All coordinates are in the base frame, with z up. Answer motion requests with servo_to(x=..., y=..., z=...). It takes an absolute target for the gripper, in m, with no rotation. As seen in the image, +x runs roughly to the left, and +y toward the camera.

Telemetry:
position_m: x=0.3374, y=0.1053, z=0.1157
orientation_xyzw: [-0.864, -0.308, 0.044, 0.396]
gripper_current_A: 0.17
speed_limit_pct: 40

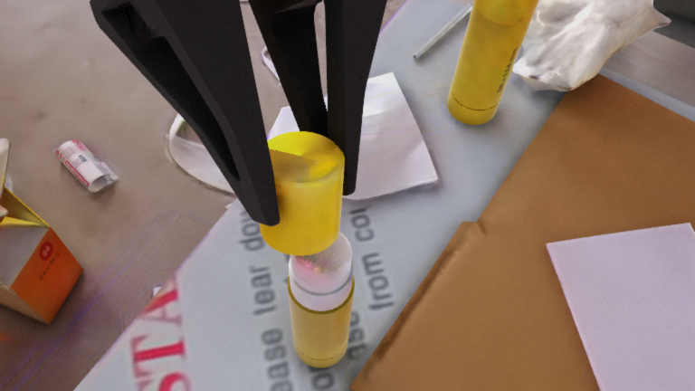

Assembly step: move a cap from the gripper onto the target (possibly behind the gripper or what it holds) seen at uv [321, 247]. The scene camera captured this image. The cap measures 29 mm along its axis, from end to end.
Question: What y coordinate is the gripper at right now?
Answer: 0.1053
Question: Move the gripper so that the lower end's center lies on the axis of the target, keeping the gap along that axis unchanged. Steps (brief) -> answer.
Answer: Now at x=0.3374, y=0.1053, z=0.1157
Move by x=-0.0073, y=0.0035, z=0.0000
x: 0.3374 - 0.0073 = 0.3301
y: 0.1053 + 0.0035 = 0.1088
z: 0.1157 + 0.0000 = 0.1157
=> servo_to(x=0.3301, y=0.1088, z=0.1157)
